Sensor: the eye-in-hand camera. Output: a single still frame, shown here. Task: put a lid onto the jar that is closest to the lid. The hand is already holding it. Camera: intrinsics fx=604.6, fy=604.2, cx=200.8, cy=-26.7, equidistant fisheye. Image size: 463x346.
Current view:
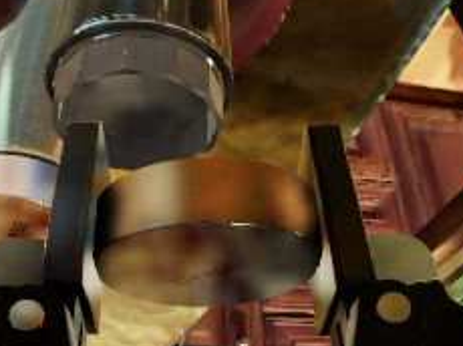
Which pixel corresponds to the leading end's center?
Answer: (206, 213)
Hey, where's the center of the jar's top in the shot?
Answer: (135, 126)
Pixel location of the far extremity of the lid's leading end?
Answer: (200, 255)
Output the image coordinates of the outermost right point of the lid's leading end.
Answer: (314, 210)
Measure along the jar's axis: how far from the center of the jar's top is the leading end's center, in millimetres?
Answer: 20.7 mm
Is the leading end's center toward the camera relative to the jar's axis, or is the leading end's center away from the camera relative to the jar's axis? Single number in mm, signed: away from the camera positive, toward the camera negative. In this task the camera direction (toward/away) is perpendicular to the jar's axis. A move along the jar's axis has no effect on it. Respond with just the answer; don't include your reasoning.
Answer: 0.8
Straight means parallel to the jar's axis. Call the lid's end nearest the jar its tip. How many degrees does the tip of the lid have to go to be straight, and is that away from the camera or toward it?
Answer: 2.0°, away from the camera
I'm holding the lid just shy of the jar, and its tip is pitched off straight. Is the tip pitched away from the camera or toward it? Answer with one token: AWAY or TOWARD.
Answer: TOWARD
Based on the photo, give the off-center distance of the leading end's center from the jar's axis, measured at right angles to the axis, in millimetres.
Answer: 14.9 mm
